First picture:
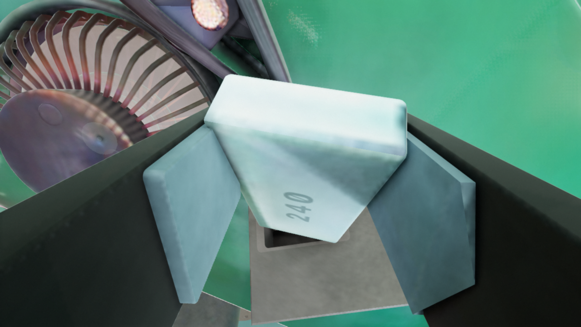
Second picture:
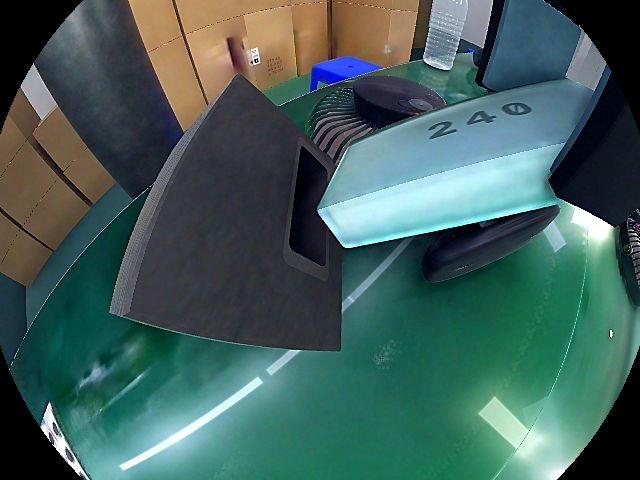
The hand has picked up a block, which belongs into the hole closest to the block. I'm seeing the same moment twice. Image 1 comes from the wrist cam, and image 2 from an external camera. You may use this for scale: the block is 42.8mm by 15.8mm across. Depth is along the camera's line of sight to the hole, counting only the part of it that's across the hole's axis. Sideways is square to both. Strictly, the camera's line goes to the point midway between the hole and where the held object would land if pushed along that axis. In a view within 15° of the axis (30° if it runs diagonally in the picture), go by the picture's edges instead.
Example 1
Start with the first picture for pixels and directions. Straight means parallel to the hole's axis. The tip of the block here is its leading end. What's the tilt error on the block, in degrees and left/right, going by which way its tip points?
5.2° left
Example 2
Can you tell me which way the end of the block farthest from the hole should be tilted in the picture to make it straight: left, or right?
Left
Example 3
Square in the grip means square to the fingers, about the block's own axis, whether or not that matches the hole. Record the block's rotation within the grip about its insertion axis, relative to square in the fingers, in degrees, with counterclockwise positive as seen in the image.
-11.0°
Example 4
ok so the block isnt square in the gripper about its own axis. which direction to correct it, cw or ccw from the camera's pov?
ccw
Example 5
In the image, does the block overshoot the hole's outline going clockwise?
Yes.
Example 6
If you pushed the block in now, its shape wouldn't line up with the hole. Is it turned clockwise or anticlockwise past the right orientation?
It's turned clockwise past it.
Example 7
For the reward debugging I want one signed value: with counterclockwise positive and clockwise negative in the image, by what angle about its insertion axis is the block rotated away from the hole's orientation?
-19.4°
